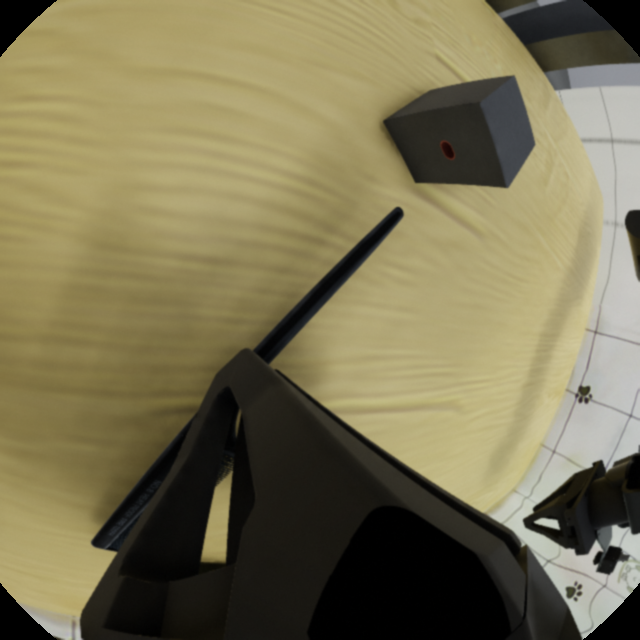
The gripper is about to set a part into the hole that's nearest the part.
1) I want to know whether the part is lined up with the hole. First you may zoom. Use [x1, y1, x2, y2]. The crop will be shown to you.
[290, 90, 490, 290]
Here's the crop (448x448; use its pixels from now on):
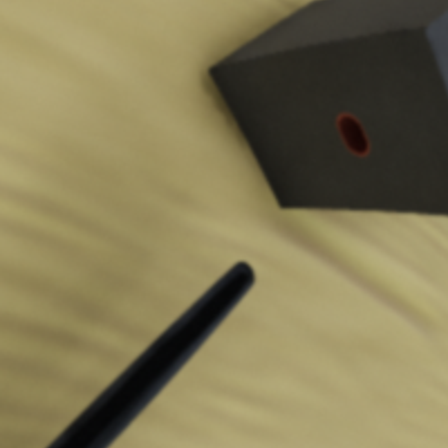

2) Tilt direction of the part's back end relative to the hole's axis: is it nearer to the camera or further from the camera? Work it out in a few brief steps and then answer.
Leading end at (250, 268)
30 mm back along its center line: (112, 409)
If it were straight, that would be at (116, 409)
The difference has a component of 3.4 px further from the camera
At about 2.1 px/mm, that's 3.4 / 2.1 = 1.6 mm
Its back end leans asin(1.6 / 30) = 3° that way, so its leading end points nearer to the camera
=> further

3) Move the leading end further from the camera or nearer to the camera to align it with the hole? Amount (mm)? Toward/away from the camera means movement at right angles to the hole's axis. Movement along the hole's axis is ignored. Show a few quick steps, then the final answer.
Leading end at (250, 268), hole at (353, 134)
Gap along the axis ≈ 34.5 mm
Pushed straight in, it lands at (359, 157)
Its miss has a component of 11.7 px further from the camera
Scale that way ≈ 4.03 px/mm
Offset = 11.7 / 4.03 = 2.9 mm
=> 2.9 mm nearer

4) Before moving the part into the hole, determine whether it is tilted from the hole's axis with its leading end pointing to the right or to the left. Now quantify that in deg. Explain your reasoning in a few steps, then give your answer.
Leading end at (250, 268)
30 mm back along its center line: (112, 409)
If it were straight, that would be at (116, 409)
The difference has a component of 2.9 px to the left
At about 7.6 px/mm, that's 2.9 / 7.6 = 0.4 mm
Its back end leans asin(0.4 / 30) = 1° that way, so its leading end points to the right
=> 1 deg right

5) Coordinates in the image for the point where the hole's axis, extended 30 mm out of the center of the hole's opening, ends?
(258, 227)
